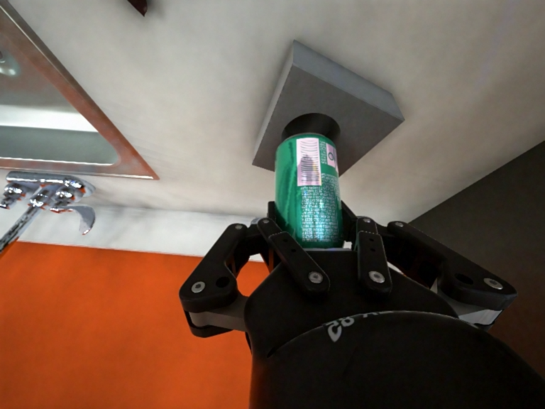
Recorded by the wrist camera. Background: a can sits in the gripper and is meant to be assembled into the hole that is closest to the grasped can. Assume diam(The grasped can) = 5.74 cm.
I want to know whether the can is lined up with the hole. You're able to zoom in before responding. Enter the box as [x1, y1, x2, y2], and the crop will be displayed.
[210, 60, 400, 250]
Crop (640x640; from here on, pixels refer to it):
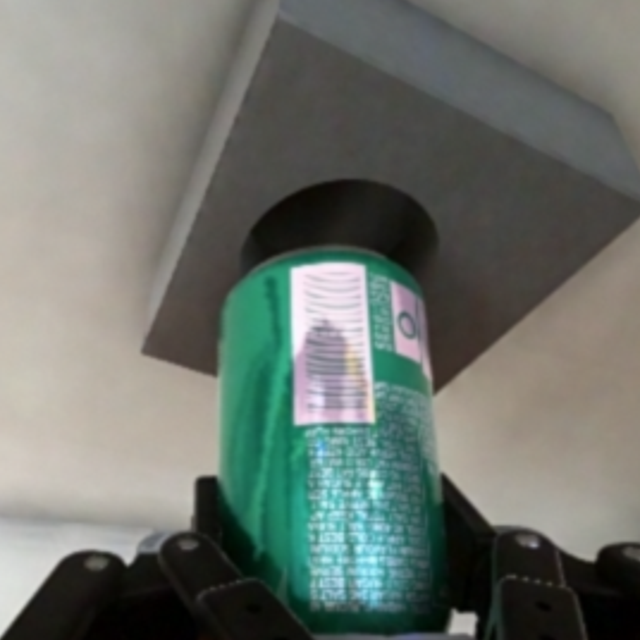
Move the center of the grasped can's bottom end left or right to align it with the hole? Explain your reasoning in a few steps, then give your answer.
Leading end at [317, 296], hole at [335, 273]
Gap along the axis ≈ 8.2 mm
Pushed straight in, it lands at [317, 277]
Its miss has a component of 18.8 px left
Scale that way ≈ 3.45 px/mm
Offset = 18.8 / 3.45 = 5.4 mm
Answer: Right
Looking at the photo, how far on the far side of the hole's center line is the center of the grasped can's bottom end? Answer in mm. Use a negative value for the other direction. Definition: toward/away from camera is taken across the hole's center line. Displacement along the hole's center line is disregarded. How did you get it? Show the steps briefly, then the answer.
Leading end at [317, 296], hole at [335, 273]
Gap along the axis ≈ 8.2 mm
Pushed straight in, it lands at [317, 277]
Its miss has a component of 2.4 px away from the camera
Scale that way ≈ 2.74 px/mm
Offset = 2.4 / 2.74 = 0.9 mm
Answer: 0.9
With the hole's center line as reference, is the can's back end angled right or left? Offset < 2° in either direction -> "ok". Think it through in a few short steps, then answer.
Leading end at [317, 296]
50 mm back along its center line: [324, 460]
If it were straight, that would be at [320, 436]
The difference has a component of 2.3 px right
At about 3.94 px/mm, that's 2.3 / 3.94 = 0.6 mm
Its back end leans asin(0.6 / 50) = 1° that way, so its leading end points left
Answer: ok
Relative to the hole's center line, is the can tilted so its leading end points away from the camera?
No
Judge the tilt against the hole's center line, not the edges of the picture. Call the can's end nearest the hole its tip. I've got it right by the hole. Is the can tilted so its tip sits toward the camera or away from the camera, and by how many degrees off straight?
Tip toward the camera, 16°
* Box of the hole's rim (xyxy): [238, 179, 440, 344]
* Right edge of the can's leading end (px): [404, 287]
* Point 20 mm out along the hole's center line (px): [338, 322]
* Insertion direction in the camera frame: [0.08, -0.86, 0.51]
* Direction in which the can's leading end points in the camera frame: [0.01, -0.97, 0.26]
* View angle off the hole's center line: 40°
